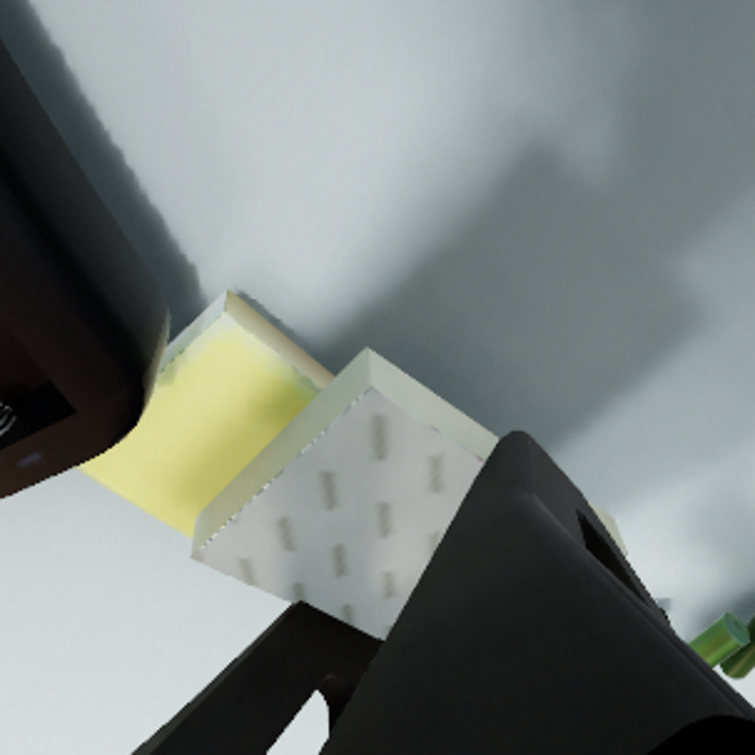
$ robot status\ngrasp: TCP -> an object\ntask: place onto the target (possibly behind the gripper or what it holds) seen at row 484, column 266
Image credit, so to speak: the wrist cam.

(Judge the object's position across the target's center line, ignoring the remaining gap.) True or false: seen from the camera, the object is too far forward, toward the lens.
True
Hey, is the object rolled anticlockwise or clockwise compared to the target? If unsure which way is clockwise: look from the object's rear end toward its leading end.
anticlockwise
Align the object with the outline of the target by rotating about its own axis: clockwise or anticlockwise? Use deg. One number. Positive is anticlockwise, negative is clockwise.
-7
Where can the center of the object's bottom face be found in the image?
(415, 520)
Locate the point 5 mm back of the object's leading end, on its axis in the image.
(420, 548)
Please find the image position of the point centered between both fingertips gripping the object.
(437, 543)
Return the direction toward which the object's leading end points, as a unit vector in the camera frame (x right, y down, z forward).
[-0.10, -0.62, 0.77]
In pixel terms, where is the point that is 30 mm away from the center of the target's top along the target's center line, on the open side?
(264, 654)
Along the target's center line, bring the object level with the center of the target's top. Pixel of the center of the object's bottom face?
(405, 463)
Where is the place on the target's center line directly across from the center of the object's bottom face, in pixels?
(265, 543)
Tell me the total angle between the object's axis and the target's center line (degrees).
1
